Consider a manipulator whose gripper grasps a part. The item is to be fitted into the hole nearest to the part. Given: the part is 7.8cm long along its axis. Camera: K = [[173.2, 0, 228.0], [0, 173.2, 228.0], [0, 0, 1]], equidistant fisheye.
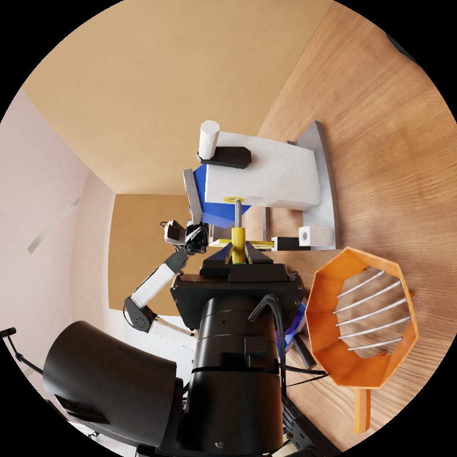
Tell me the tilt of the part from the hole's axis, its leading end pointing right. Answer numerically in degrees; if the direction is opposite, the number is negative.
-1
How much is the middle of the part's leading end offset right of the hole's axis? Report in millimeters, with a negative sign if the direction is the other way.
6.1
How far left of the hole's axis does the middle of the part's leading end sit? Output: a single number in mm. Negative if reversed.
-6.1
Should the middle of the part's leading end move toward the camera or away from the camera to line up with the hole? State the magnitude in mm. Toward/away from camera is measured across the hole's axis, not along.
Can't tell exactly from this view: somewhere between 12.0 mm toward and 6.0 mm away. I'd look again from closer, or from another side.
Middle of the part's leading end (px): [238, 200]
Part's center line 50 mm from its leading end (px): [238, 239]
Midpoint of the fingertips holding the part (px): [239, 246]
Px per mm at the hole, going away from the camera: 0.2
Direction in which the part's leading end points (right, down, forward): [0.01, -0.99, 0.15]
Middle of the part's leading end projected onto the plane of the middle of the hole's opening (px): [238, 199]
